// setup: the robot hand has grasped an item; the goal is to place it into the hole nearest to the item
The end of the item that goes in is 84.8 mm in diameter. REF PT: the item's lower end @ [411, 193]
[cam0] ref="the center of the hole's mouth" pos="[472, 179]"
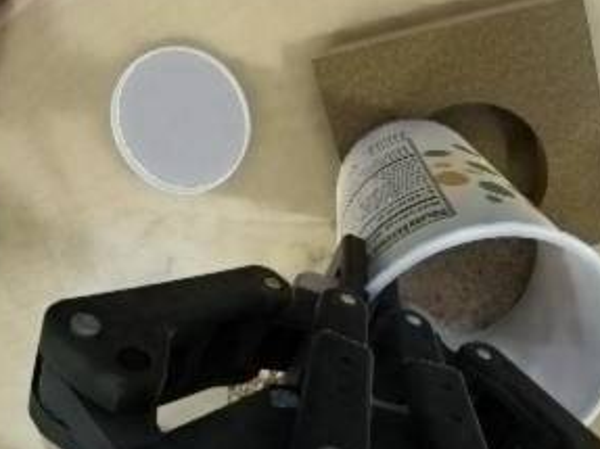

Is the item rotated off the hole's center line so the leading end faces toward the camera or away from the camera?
Away
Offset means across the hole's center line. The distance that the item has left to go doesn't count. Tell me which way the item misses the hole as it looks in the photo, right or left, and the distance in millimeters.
Left, 34.5 millimeters
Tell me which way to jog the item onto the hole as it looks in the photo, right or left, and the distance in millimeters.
Right, 34.5 millimeters
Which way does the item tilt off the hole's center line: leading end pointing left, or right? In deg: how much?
7.6 degrees left
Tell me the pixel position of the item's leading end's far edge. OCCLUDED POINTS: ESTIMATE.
[423, 262]
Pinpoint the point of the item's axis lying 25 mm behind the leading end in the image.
[417, 208]
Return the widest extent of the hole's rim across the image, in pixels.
155
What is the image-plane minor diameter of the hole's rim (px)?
146
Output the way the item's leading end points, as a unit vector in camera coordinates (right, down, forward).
[-0.07, -0.15, 0.99]
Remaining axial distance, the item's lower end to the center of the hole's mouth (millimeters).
Unclear at this size: roughly 0 to 14 mm. A closer look would settle it.
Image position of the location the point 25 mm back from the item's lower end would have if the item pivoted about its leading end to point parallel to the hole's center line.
[411, 212]
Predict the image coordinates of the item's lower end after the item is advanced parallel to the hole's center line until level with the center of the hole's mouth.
[411, 188]
